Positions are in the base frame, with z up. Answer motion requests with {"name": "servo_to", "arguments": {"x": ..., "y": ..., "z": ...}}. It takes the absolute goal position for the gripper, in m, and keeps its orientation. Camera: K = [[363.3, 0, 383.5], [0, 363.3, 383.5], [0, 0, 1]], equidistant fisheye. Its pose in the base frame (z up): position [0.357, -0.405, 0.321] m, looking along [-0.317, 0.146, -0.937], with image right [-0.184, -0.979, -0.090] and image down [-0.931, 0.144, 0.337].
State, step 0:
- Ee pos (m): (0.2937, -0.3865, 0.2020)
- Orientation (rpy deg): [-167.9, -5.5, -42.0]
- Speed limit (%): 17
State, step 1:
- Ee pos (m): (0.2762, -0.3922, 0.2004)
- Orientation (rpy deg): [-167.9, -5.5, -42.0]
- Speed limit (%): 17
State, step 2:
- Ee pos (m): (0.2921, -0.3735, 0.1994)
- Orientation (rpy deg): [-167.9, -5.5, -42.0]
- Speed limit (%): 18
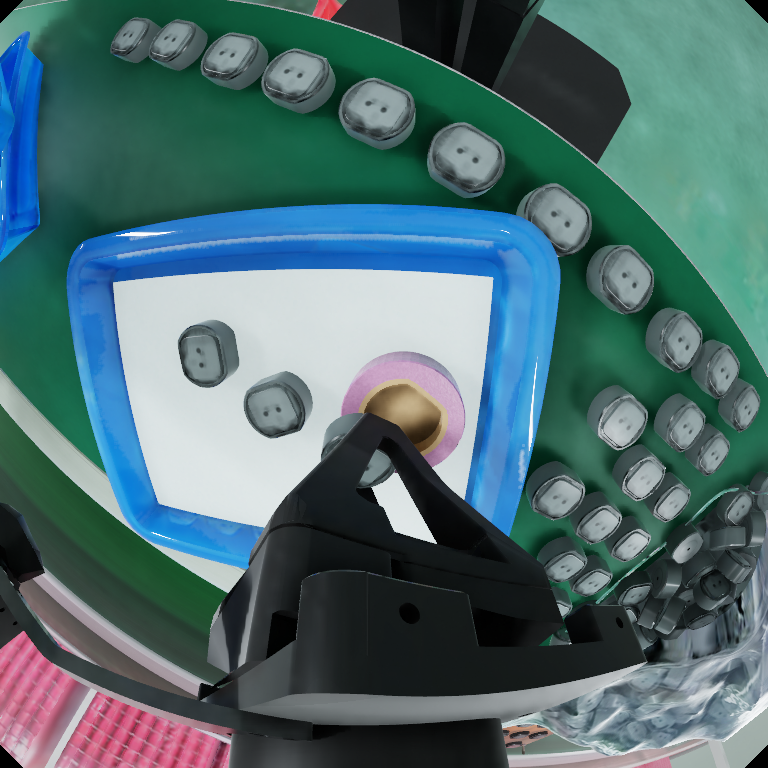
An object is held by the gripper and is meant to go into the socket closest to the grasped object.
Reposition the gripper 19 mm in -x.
{"name": "servo_to", "arguments": {"x": 0.2731, "y": -0.3735, "z": 0.1994}}

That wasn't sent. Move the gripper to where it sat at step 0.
{"name": "servo_to", "arguments": {"x": 0.2937, "y": -0.3865, "z": 0.2020}}

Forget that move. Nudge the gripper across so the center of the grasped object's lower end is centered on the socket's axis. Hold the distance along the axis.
{"name": "servo_to", "arguments": {"x": 0.2959, "y": -0.3908, "z": 0.1994}}
